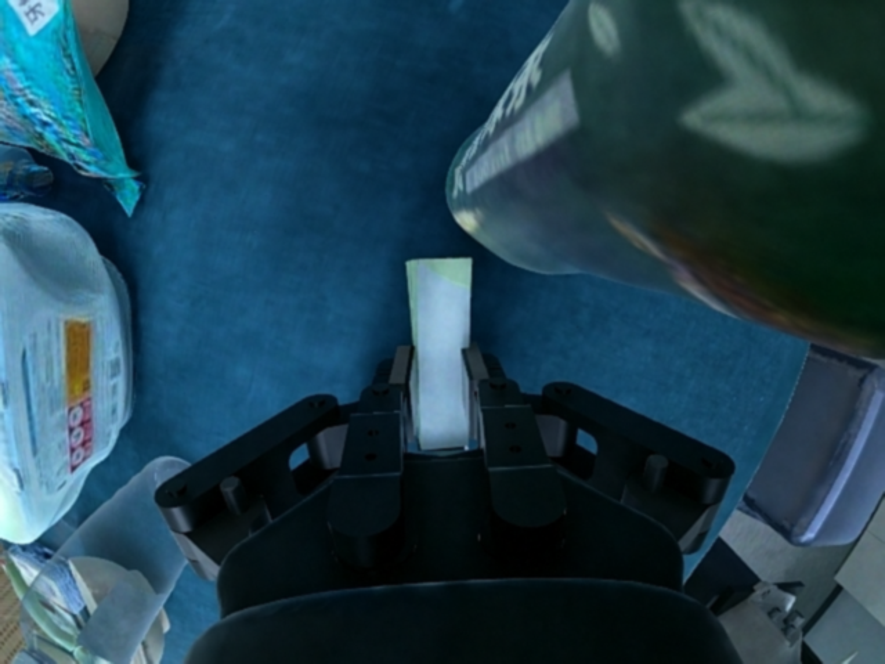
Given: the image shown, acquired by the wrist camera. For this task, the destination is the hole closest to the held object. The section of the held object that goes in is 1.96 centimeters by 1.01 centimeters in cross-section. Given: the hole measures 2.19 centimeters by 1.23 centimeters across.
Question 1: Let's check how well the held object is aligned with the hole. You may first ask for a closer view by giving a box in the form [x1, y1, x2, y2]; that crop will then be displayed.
[330, 200, 610, 480]
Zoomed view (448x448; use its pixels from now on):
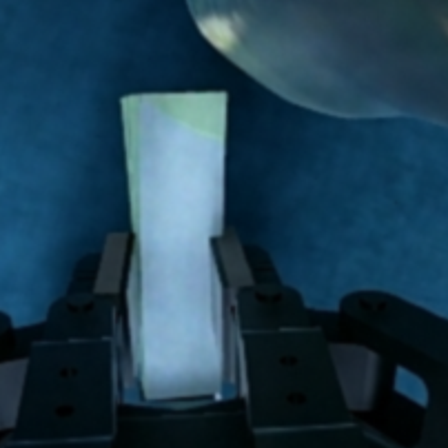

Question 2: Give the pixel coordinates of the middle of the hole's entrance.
(178, 390)

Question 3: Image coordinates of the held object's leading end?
(180, 389)

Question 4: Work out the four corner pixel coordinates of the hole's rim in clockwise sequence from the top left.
(138, 380), (216, 378), (221, 399), (138, 402)

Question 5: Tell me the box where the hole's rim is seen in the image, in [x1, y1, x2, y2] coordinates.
[138, 378, 221, 402]

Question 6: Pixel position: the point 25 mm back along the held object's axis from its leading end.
(179, 299)

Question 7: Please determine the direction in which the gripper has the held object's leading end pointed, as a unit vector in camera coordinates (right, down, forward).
[0.01, 0.98, 0.20]

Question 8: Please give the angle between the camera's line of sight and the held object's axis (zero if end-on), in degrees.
62

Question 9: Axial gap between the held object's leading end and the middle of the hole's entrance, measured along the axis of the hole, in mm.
4 mm

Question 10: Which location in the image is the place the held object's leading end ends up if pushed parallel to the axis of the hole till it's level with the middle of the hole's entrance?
(180, 403)

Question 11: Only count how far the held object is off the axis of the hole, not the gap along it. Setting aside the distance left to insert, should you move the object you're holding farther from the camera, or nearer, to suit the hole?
Farther

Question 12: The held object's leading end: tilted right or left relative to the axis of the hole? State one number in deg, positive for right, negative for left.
1

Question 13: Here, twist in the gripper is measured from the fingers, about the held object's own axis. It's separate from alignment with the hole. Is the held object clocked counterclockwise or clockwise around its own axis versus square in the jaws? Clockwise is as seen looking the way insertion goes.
counterclockwise

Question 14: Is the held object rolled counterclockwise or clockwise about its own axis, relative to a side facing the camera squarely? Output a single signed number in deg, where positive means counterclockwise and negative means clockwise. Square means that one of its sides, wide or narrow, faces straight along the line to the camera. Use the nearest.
8

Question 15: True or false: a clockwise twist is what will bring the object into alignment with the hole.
True

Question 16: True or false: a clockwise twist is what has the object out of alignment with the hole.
False

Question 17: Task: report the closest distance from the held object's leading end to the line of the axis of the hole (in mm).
7
